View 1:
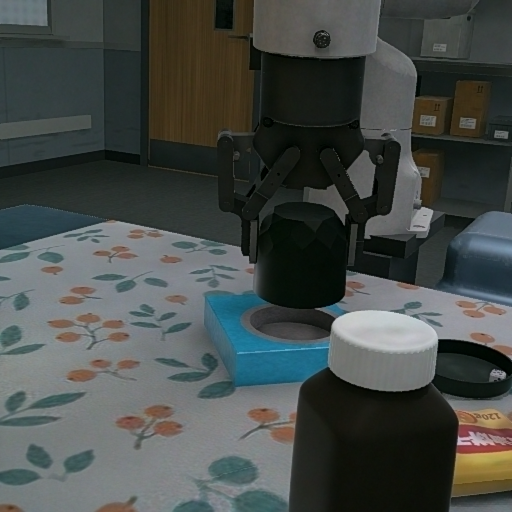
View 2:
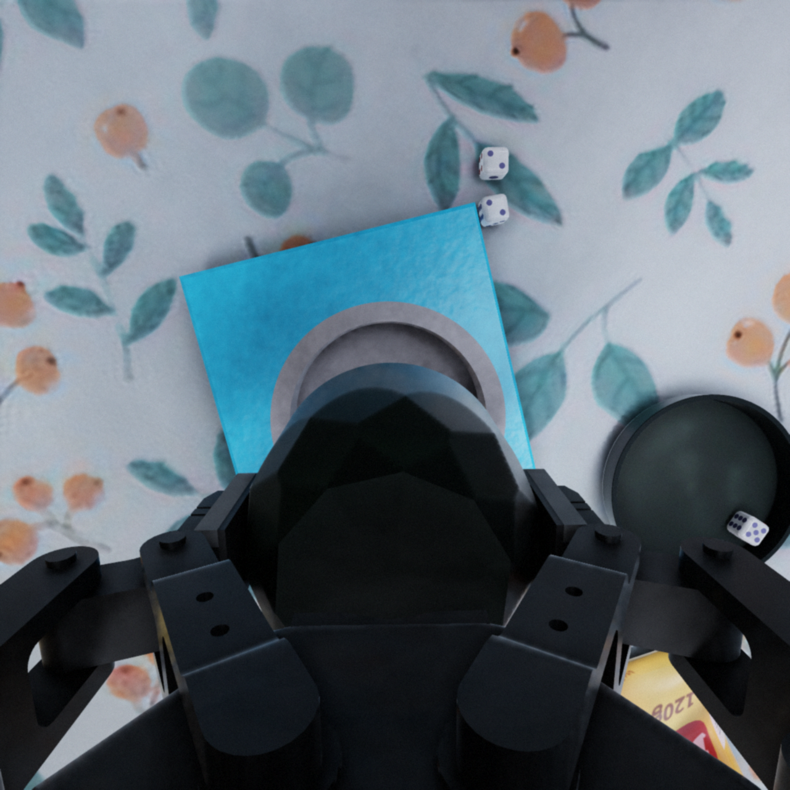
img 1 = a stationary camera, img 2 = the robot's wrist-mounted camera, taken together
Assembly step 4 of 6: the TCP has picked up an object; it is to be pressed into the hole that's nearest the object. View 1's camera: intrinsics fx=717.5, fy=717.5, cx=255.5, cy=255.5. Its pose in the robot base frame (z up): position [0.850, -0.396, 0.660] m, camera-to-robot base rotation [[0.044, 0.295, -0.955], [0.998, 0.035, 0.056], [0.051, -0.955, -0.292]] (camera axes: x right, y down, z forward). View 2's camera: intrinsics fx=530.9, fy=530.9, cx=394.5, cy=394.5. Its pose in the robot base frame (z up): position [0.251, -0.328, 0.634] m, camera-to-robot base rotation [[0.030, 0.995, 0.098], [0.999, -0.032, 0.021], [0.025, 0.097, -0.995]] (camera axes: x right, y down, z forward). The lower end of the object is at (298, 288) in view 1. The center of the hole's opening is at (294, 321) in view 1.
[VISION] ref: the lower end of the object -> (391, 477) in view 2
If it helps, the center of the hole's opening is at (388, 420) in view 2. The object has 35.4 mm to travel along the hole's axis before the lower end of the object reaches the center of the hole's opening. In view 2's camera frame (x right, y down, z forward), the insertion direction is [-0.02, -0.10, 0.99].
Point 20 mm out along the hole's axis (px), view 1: (296, 300)
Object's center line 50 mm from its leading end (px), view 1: (302, 231)
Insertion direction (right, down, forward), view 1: [-0.05, 0.95, 0.29]
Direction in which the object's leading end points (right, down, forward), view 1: [-0.04, 0.93, 0.37]
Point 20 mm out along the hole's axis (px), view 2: (389, 428)
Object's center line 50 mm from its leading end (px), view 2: (391, 548)
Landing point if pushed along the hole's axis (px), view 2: (389, 455)
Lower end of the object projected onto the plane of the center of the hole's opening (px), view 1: (296, 328)
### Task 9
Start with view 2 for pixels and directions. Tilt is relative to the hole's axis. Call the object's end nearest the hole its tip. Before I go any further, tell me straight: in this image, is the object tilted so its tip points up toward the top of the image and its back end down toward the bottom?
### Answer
Yes
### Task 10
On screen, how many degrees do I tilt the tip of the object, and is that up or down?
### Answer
4.9°, down
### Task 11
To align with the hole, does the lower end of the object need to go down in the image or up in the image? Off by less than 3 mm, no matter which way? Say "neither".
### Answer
Up
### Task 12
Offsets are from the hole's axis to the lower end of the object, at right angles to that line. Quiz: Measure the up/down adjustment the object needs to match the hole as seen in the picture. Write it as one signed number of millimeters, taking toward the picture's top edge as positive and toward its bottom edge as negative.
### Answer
+13.9 mm
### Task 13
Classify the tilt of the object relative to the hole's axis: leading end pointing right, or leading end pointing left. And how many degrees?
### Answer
Right, 0.8°
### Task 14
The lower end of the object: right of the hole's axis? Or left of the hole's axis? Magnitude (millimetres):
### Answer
Right, 0.4 mm
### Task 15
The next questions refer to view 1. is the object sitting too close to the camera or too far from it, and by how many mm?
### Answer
too close to the camera, 13.8 mm
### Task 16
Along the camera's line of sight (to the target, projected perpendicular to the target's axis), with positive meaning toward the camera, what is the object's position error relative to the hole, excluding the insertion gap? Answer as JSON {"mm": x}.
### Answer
{"mm": 13.8}
